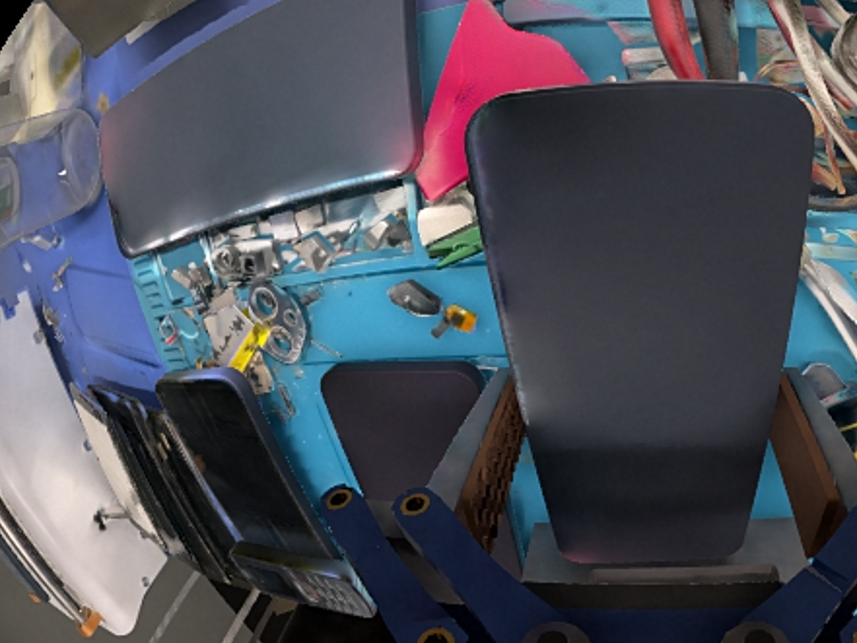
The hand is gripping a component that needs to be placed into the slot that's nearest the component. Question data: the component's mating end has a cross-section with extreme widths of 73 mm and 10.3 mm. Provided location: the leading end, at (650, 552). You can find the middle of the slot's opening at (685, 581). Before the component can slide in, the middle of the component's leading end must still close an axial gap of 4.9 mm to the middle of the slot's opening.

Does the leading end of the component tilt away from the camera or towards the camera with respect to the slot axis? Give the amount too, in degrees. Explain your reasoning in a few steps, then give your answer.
Leading end at (650, 552)
50 mm back along its center line: (649, 473)
If it were straight, that would be at (649, 457)
The difference has a component of 14.9 px towards the camera
At about 1.89 px/mm, that's 14.9 / 1.89 = 7.9 mm
Its tail end leans asin(7.9 / 50) = 9° that way, so its leading end points away from the camera
So: 9° away
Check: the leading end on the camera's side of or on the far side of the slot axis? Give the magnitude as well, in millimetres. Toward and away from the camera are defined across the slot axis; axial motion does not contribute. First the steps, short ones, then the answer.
Leading end at (650, 552), slot at (685, 581)
Gap along the axis ≈ 4.9 mm
Pushed straight in, it lands at (651, 560)
Its miss has a component of 21.2 px away from the camera
Scale that way ≈ 1.9 px/mm
Offset = 21.2 / 1.9 = 11.2 mm
So: 11.2 mm to the far side
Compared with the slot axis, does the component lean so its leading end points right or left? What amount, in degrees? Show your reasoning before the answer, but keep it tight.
Leading end at (650, 552)
50 mm back along its center line: (649, 473)
If it were straight, that would be at (649, 457)
The difference has a component of 1.6 px right
At about 2.96 px/mm, that's 1.6 / 2.96 = 0.5 mm
Its tail end leans asin(0.5 / 50) = 1° that way, so its leading end points left
So: 1° left
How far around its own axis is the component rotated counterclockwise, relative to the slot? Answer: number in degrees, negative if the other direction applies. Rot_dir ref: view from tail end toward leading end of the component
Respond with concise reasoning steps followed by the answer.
Across its leading end, its midline runs from (574, 554) to (726, 548)
Matched to the slot, that would run from (574, 552) to (727, 550)
So it's rolled about 1° counterclockwise
So: 1
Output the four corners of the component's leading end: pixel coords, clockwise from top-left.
(575, 544), (725, 538), (728, 559), (574, 564)
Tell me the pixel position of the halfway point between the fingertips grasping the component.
(647, 379)
